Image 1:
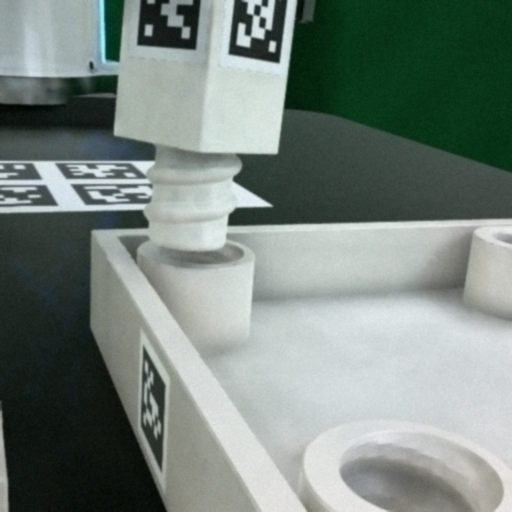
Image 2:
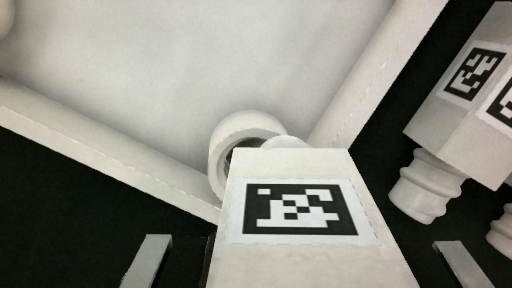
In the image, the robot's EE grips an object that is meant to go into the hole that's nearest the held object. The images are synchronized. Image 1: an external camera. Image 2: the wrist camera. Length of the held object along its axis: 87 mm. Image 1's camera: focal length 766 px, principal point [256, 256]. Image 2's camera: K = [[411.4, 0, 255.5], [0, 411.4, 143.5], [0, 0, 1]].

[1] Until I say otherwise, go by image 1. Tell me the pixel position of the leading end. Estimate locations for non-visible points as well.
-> [186, 243]

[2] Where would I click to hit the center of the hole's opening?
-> [201, 251]

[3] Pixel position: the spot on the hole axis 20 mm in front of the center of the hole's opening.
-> [204, 180]

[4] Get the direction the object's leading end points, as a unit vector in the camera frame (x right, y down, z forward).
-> [-0.12, 0.97, 0.21]

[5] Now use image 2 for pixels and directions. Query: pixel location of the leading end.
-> [284, 162]

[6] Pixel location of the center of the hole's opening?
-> [251, 169]

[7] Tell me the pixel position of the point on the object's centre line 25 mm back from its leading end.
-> [288, 197]

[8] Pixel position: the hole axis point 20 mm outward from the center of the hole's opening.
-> [256, 194]

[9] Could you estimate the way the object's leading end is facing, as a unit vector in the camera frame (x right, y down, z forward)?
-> [0.02, -0.34, 0.94]

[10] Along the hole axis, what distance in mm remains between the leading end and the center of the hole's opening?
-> 5.1 mm

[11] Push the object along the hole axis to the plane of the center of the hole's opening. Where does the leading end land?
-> [282, 156]

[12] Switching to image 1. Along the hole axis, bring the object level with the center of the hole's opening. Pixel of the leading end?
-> [185, 262]

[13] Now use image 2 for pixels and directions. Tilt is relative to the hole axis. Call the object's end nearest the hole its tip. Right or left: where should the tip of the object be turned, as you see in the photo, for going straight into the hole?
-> left

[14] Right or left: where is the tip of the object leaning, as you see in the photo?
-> right

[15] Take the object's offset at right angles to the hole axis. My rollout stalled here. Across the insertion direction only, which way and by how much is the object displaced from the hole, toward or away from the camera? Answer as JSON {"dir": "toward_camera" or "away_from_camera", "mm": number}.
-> {"dir": "toward_camera", "mm": 1.4}

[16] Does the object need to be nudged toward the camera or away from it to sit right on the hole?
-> Away from it
